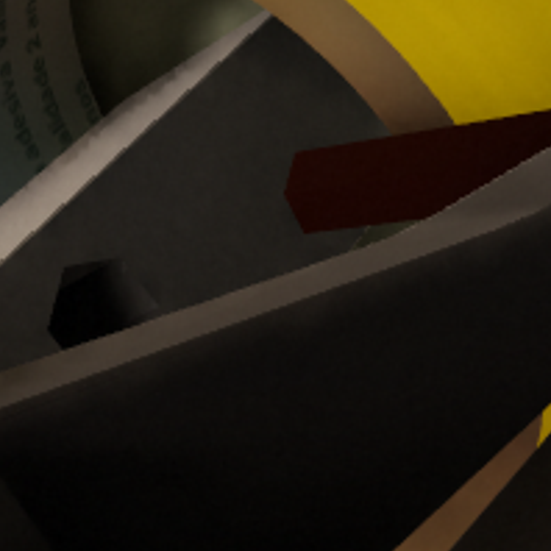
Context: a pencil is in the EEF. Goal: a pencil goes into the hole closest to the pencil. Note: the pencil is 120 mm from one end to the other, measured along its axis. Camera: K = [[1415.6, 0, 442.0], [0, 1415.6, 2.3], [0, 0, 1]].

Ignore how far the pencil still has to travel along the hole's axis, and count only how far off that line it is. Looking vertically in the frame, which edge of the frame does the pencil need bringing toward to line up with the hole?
The bottom edge
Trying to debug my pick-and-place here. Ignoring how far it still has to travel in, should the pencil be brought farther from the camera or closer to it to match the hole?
Closer
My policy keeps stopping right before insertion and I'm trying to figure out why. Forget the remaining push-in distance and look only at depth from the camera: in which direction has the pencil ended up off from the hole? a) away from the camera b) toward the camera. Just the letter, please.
a
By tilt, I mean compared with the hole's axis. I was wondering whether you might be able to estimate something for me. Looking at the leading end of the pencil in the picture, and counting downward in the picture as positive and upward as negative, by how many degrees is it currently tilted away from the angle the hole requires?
-14°
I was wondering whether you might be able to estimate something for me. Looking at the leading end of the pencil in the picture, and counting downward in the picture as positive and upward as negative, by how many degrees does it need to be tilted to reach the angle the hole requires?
+14°
